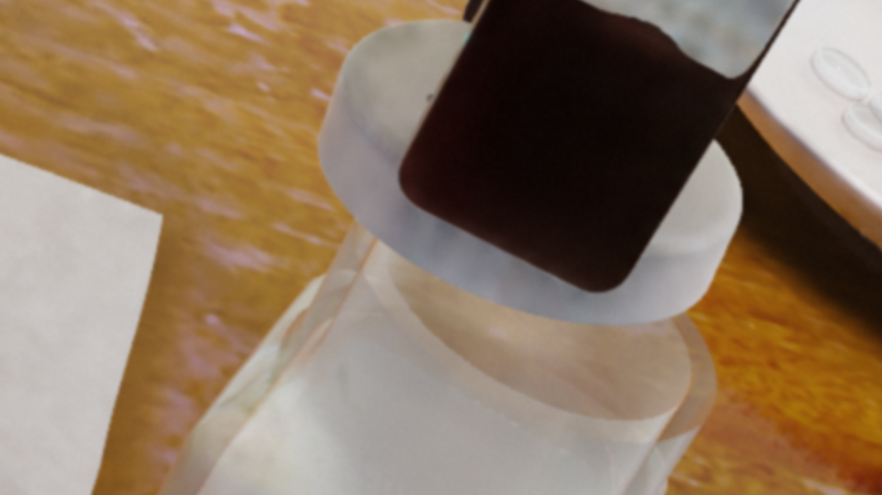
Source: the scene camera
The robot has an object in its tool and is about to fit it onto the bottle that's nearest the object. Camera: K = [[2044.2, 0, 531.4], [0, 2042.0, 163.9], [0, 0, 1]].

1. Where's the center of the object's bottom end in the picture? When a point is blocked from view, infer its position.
(517, 200)
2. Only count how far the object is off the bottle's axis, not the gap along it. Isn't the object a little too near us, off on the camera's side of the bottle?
No
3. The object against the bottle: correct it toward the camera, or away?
toward the camera
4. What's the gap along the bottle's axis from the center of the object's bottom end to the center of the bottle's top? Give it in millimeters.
2.9 mm
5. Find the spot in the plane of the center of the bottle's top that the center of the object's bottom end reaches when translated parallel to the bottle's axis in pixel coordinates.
(504, 223)
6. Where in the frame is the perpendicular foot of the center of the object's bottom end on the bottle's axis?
(553, 278)
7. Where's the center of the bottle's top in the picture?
(539, 301)
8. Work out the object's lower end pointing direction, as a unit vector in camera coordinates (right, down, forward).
[-0.33, 0.83, 0.44]
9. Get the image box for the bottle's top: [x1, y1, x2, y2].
[352, 178, 717, 441]
